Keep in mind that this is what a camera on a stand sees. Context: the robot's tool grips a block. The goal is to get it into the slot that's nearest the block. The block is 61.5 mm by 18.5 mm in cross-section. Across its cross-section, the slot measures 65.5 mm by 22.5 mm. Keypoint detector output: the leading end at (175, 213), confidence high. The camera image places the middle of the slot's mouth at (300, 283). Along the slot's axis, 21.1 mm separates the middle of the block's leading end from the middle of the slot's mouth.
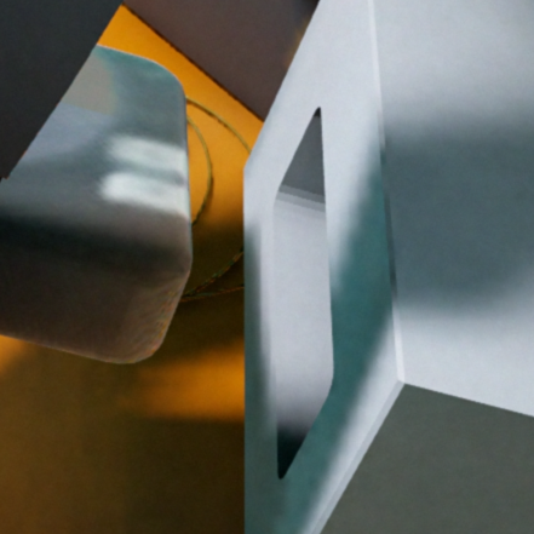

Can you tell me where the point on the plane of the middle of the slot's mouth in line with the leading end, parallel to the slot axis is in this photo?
(305, 248)
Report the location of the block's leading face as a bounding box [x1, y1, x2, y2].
[155, 76, 198, 366]
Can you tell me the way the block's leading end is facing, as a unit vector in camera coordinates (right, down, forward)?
[0.94, 0.25, 0.23]
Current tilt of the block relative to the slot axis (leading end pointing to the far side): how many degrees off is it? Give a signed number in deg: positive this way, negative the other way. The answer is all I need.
-0.2
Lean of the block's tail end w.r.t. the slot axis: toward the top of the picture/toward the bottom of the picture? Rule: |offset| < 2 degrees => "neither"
neither
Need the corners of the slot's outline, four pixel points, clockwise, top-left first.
(320, 98), (334, 384), (277, 489), (272, 200)
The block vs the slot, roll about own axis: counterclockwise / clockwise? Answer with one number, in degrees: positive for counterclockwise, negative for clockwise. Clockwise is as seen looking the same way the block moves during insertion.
+7.3
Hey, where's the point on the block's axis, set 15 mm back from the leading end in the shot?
(79, 187)
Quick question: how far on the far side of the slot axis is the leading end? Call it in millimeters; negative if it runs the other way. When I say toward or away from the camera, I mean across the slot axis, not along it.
+2
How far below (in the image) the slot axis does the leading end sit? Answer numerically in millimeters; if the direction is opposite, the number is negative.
-5
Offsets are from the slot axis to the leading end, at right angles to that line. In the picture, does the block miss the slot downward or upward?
It misses upward in the picture.
